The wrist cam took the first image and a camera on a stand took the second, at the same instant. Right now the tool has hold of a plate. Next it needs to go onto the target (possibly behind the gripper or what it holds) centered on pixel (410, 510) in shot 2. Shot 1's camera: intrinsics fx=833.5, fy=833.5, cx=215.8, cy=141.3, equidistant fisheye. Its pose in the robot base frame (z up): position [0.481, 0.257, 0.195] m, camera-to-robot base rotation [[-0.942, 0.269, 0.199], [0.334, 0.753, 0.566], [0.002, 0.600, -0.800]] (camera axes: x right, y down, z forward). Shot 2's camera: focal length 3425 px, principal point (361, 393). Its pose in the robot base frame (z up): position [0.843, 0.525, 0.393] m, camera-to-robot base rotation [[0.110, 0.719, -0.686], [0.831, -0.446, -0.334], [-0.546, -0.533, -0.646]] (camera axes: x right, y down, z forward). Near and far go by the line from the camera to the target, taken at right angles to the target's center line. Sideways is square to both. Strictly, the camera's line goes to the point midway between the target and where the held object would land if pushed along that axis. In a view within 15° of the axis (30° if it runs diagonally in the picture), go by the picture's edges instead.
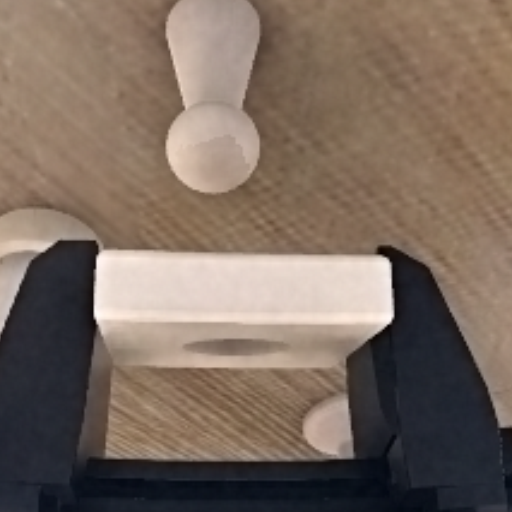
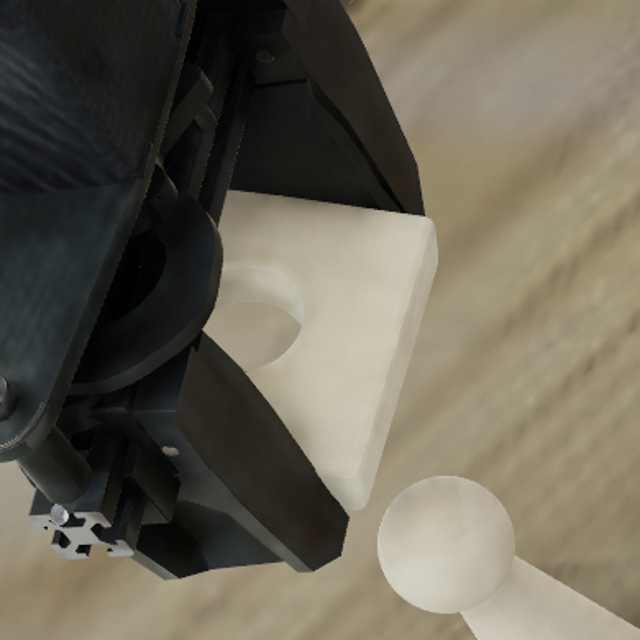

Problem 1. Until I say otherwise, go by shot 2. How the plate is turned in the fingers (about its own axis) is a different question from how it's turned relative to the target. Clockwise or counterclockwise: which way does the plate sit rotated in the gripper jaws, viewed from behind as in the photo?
Clockwise

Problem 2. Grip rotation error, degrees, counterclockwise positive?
-3°

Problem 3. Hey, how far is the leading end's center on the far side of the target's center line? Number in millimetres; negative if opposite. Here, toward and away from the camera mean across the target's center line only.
6.1

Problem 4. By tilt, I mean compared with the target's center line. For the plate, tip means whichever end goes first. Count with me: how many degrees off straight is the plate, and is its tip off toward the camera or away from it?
22 degrees, away from the camera.

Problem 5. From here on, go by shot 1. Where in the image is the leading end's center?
(234, 288)

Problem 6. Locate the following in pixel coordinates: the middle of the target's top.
(212, 175)

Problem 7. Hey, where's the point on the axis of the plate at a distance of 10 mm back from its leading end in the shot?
(234, 346)

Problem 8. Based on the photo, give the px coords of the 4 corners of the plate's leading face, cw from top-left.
(95, 246), (394, 252), (333, 317), (113, 313)

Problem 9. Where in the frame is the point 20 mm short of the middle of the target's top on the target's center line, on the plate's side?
(212, 243)

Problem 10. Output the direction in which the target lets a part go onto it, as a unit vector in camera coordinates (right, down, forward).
[0.00, -0.60, 0.80]

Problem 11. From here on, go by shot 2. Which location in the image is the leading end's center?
(244, 359)

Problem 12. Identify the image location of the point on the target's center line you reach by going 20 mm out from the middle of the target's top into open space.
(333, 437)

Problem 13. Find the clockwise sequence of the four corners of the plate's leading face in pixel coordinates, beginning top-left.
(127, 211), (441, 258), (370, 517), (42, 463)

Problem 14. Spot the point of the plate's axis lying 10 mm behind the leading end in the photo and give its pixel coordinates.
(237, 318)

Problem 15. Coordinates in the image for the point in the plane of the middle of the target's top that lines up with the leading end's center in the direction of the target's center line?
(386, 494)

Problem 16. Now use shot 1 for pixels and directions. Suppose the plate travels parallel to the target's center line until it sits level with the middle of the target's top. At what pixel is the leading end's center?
(231, 156)
